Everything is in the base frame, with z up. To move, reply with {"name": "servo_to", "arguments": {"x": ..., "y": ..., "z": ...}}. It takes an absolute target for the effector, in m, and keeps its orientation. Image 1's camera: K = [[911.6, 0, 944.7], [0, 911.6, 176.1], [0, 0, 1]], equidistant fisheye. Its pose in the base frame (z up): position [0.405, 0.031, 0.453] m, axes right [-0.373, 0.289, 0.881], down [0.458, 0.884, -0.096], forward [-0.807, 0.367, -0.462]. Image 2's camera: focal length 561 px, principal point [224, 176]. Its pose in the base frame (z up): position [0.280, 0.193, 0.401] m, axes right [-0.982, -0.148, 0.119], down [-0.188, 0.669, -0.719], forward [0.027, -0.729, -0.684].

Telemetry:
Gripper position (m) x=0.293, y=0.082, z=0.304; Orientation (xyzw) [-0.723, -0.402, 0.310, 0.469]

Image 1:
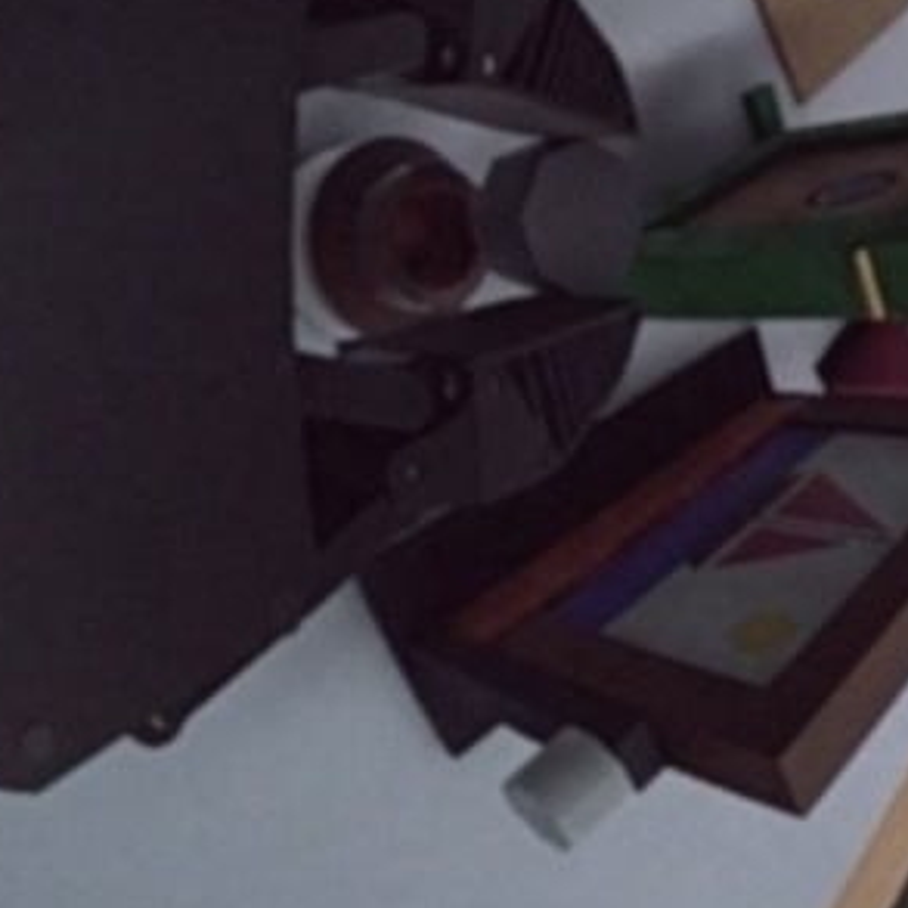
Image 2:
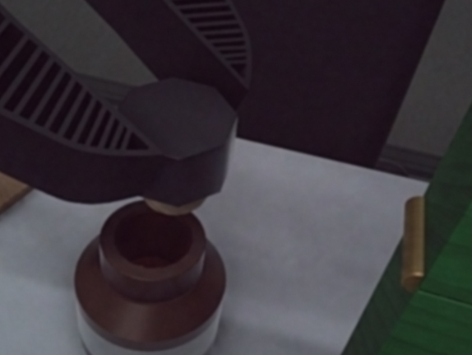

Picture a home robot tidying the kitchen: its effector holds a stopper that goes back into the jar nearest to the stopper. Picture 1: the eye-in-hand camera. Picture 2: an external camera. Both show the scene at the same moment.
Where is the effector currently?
x=0.293, y=0.082, z=0.304
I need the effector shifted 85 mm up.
{"name": "servo_to", "arguments": {"x": 0.293, "y": 0.082, "z": 0.389}}
